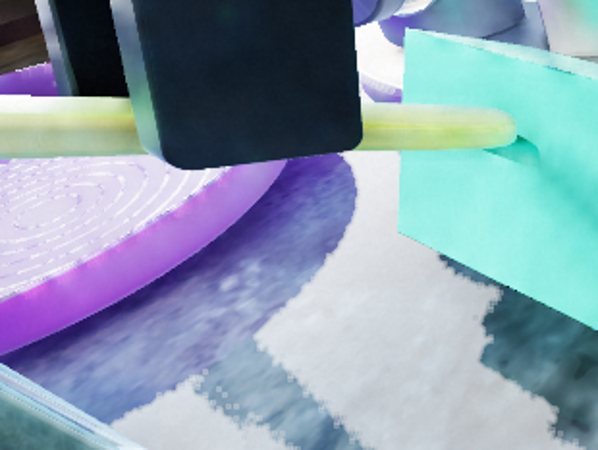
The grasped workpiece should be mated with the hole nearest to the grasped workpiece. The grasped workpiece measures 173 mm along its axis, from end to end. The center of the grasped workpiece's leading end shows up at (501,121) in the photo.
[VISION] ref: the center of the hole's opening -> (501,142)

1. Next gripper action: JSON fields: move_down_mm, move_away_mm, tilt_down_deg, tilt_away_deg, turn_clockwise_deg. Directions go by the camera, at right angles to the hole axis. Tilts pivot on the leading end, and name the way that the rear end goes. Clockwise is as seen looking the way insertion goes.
{"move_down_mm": 4.4, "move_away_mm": 4.0, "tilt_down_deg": -1, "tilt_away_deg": 3, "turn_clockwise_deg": 0}
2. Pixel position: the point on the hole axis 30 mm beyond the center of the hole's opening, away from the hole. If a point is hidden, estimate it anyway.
(360,146)
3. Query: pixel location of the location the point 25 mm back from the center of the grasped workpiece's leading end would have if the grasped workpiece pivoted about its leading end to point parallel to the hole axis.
(383,120)
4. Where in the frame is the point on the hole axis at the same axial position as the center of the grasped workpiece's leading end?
(490,142)
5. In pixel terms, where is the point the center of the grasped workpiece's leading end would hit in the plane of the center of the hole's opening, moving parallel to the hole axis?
(513,121)
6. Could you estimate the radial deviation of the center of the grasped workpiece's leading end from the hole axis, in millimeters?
6
